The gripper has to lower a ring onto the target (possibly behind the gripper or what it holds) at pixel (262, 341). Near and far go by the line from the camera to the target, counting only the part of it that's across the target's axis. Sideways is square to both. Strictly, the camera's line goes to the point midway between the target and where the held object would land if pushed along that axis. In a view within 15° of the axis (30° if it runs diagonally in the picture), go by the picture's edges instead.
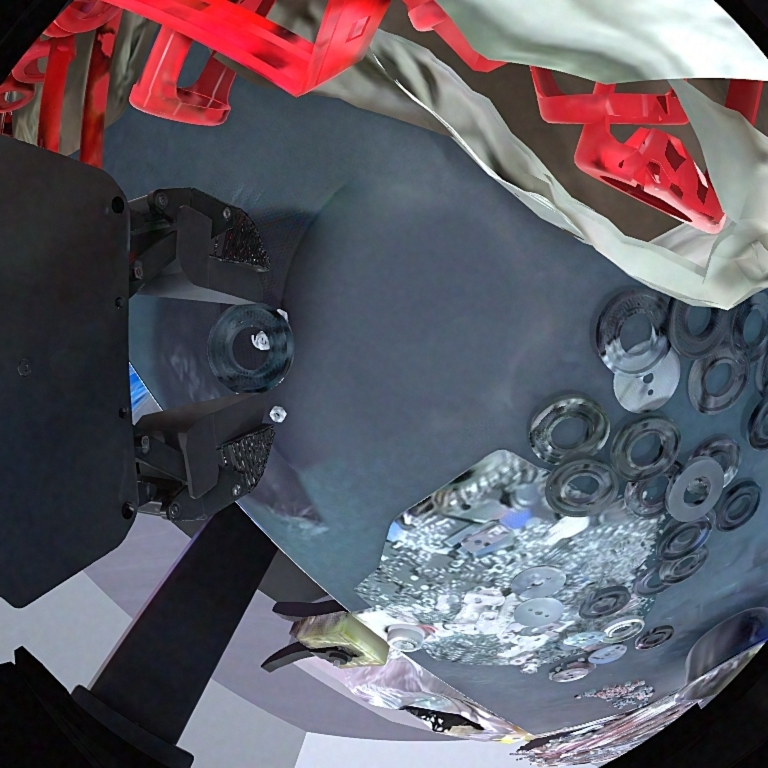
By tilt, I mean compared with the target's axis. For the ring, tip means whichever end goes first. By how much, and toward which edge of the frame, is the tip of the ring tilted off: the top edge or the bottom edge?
12° toward the bottom edge

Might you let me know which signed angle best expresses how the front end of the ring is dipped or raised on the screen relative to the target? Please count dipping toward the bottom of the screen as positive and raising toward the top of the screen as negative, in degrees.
+12°

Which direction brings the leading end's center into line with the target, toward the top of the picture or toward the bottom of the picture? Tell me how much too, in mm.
down, 0.2 mm

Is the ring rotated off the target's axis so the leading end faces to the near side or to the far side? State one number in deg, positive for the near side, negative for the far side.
-19

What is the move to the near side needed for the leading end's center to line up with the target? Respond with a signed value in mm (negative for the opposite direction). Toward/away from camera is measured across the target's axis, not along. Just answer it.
0.2
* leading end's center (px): (252, 348)
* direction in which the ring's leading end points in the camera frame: [0.02, -0.09, 1.00]
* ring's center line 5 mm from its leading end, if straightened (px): (247, 351)
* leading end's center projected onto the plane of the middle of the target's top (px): (261, 341)
